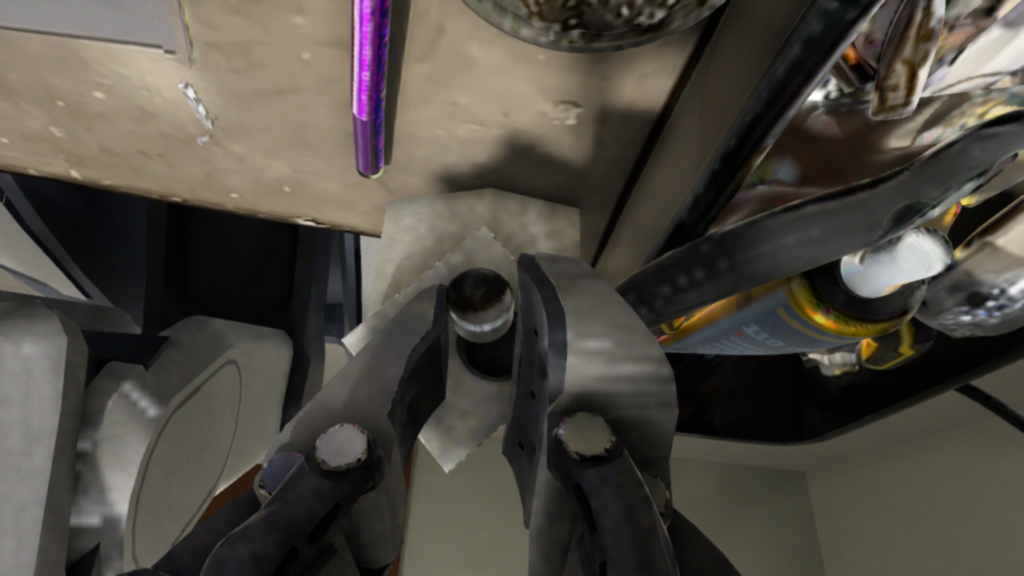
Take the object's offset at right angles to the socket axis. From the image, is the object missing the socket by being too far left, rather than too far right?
Yes
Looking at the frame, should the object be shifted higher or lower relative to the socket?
Lower
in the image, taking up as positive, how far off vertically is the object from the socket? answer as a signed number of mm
+5 mm
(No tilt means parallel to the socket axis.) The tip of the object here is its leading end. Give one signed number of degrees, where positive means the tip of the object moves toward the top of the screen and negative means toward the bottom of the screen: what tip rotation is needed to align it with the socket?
3.2
